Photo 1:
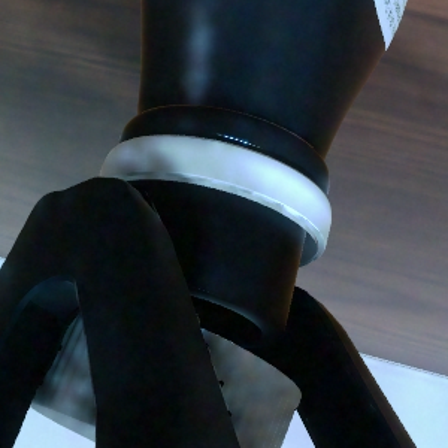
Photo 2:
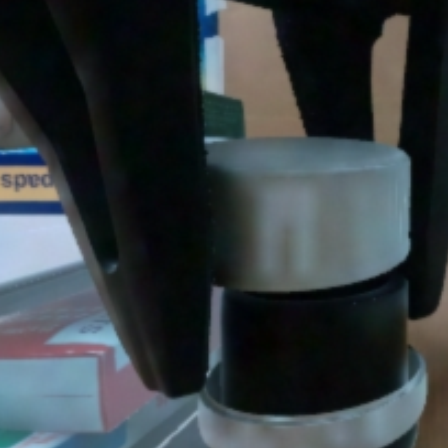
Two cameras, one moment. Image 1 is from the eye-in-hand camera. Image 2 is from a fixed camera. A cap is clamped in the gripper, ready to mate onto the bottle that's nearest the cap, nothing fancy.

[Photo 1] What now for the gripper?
Swing the cap's rear end 8° right and 2° closer to the camera, pivoting on its leading end. Move the cap 2.7 mm farther from the camera. Then guide it straight on.
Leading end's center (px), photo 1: (179, 345)
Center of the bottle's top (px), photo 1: (182, 315)
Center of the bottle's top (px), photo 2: (317, 280)
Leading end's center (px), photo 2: (299, 248)
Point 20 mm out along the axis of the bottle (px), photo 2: (317, 135)
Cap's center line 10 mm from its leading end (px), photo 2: (299, 177)
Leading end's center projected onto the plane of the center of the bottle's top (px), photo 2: (299, 279)
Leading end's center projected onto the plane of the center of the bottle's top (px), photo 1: (187, 311)
